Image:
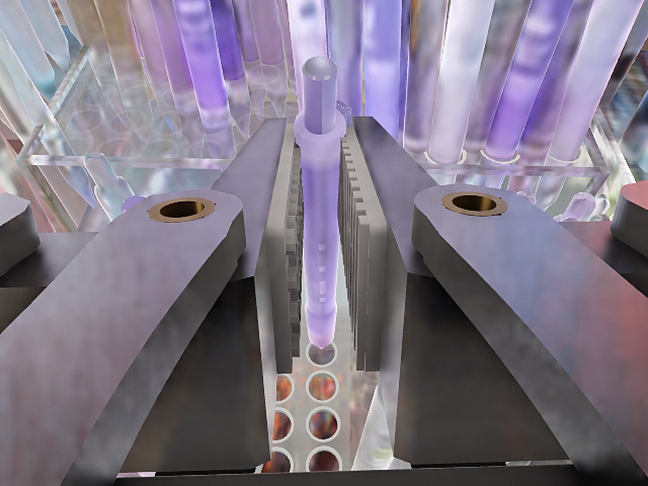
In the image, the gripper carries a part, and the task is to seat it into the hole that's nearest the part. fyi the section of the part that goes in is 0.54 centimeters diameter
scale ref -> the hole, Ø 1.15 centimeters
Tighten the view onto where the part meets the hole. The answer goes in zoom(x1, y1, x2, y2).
zoom(270, 280, 380, 390)
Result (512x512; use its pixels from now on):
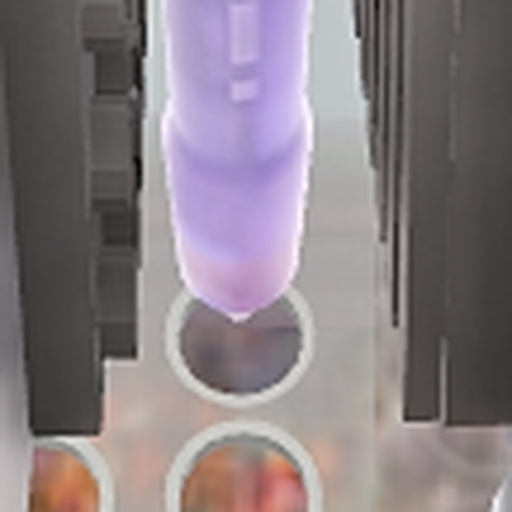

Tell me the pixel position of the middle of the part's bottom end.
[238, 313]

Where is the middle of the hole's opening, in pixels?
[240, 334]

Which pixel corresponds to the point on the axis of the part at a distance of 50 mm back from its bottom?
[236, 93]

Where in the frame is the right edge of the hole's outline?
[303, 335]

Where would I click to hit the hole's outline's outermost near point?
[239, 395]

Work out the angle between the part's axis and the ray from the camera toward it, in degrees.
18 degrees

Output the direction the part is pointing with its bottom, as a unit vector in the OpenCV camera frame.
[0.00, 0.51, 0.86]

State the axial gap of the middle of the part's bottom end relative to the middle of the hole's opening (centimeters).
0.1 cm

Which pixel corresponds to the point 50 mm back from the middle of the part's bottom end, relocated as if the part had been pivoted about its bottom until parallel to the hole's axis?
[240, 33]

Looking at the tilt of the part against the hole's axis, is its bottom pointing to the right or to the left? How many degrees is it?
0 degrees

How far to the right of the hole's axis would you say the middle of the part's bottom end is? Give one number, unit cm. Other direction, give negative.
0.0

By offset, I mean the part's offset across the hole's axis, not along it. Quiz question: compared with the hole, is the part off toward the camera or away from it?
Away from it

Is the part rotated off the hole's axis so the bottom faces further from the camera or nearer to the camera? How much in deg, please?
further, 6 degrees

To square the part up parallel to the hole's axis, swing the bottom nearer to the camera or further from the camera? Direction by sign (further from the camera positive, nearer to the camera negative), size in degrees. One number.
-6
